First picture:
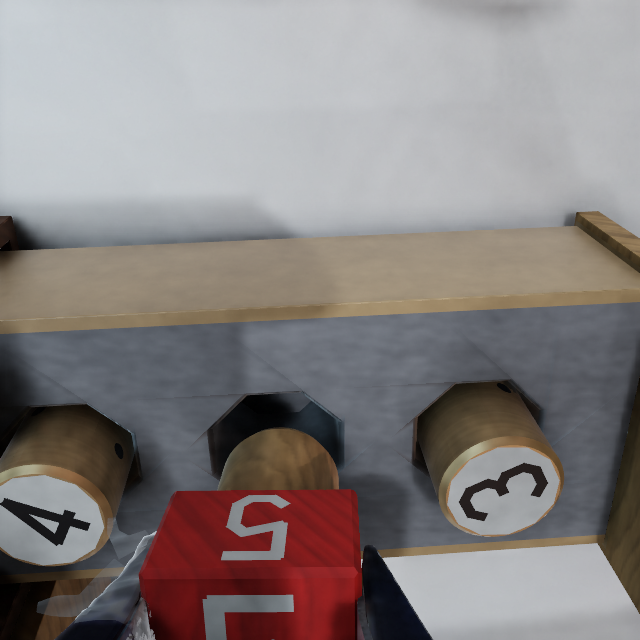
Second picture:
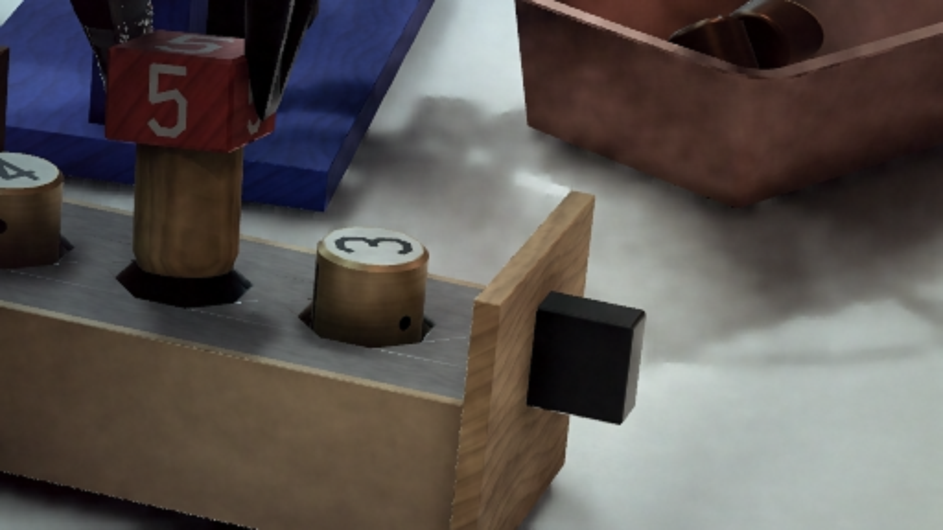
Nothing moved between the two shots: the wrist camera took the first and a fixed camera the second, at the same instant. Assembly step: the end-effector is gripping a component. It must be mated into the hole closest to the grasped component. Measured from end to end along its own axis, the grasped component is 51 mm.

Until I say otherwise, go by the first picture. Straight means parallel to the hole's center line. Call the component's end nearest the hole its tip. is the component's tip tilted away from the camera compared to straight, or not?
yes

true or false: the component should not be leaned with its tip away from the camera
true

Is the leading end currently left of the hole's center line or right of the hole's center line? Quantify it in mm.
0.9 mm right

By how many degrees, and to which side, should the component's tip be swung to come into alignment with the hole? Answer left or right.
5 degrees, left

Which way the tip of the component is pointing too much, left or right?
It points too much to the right.

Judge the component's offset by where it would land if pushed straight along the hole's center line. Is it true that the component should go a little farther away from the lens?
No

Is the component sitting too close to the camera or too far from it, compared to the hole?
Too far

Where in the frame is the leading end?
(282, 471)

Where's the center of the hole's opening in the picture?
(277, 449)

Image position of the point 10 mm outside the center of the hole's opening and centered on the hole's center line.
(277, 479)

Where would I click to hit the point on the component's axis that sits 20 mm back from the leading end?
(273, 528)

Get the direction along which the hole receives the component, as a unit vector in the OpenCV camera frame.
[-0.07, -0.44, 0.90]

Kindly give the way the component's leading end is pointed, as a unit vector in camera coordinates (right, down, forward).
[0.02, -0.30, 0.95]

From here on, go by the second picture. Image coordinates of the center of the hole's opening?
(184, 281)

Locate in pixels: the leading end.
(184, 267)

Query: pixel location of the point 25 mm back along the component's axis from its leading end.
(189, 158)

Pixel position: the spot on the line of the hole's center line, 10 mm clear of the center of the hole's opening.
(187, 240)

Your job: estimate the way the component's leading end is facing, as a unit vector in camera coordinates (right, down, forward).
[-0.06, 0.97, 0.22]

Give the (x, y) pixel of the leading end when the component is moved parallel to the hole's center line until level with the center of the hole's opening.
(183, 285)

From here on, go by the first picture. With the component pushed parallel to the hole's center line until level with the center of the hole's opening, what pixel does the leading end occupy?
(281, 458)

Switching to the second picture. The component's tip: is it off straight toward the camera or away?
Toward, by 10°.

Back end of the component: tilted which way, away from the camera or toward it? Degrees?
Away from the camera, 10°

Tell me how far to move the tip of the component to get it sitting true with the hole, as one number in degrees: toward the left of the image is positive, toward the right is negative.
2°
